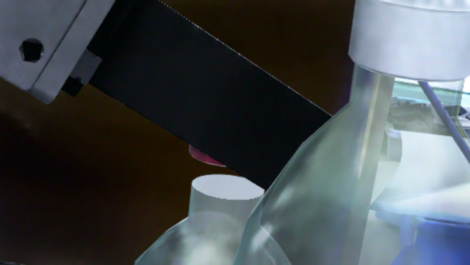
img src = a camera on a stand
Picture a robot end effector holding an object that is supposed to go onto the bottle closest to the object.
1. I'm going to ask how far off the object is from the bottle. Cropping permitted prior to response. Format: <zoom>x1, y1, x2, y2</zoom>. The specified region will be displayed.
<zoom>200, 120, 320, 240</zoom>
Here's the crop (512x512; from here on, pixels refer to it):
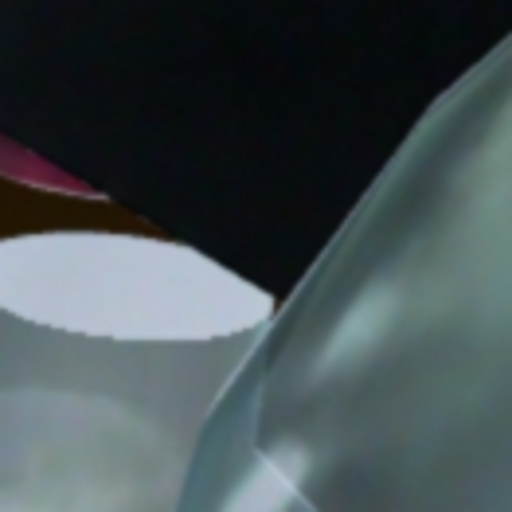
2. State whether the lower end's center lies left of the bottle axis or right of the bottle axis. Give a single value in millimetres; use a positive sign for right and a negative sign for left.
-0.5
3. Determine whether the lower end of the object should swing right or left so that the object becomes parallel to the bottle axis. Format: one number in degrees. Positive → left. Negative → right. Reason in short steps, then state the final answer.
Lower end at (127, 162)
10 mm back along its center line: (140, 26)
If it were straight, that would be at (142, 28)
The difference has a component of 1.9 px left
At about 14.06 px/mm, that's 1.9 / 14.06 = 0.1 mm
Its tail end leans asin(0.1 / 10) = 1° that way, so its lower end points right
Answer: +1
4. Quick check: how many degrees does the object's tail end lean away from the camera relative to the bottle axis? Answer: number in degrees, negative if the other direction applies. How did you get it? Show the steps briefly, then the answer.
If it were straight, the object would be seen about 72° from end-on
It's seen about 76° from end-on
Its tail end leans 76 - 72 = 4° away from the camera, so its lower end points toward the camera
Answer: +4
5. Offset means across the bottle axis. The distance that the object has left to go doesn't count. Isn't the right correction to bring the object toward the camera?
Yes
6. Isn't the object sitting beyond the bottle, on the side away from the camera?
Yes
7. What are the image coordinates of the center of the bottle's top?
(119, 284)
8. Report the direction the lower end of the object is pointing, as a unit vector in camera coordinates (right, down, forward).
[-0.10, 0.97, 0.22]
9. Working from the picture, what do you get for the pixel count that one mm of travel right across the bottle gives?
14.1
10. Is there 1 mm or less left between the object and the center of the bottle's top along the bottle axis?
no
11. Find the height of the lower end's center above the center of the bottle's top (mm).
7.1 mm
